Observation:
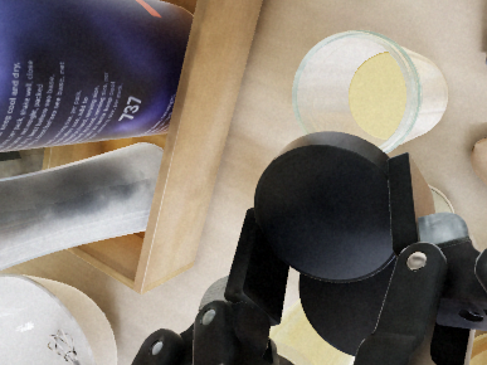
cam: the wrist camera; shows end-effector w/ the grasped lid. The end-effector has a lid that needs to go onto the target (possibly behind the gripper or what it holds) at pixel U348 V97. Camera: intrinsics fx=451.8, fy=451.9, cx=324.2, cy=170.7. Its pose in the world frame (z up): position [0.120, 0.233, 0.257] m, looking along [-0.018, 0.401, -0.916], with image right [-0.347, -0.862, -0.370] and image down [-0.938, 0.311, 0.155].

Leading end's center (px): (335, 201)
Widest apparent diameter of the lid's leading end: 149 px
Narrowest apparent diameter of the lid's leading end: 127 px
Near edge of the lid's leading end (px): (406, 181)
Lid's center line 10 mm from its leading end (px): (328, 215)
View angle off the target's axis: 19°
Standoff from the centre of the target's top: 14 mm
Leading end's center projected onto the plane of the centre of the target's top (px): (348, 193)

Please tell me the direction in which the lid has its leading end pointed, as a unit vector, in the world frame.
[0.28, 0.01, -0.96]

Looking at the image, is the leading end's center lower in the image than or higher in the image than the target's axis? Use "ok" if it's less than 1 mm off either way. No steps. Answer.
Lower

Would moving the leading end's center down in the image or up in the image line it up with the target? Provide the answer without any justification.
Up

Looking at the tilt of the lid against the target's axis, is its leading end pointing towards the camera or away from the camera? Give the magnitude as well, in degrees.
Away, 1°

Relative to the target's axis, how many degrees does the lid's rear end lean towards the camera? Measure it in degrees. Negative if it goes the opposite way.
1

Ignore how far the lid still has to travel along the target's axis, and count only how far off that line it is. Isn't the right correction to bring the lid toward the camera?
Yes

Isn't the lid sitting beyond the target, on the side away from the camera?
Yes

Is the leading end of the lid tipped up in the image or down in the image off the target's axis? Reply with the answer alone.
Up

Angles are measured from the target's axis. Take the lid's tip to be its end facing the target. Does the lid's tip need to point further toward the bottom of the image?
Yes

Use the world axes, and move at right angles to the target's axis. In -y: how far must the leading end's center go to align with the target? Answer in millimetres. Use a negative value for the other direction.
13

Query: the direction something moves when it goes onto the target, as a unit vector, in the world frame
[0.00, 0.00, -1.00]

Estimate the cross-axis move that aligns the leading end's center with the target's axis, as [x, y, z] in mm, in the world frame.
[32.8, -12.8, 0.0]
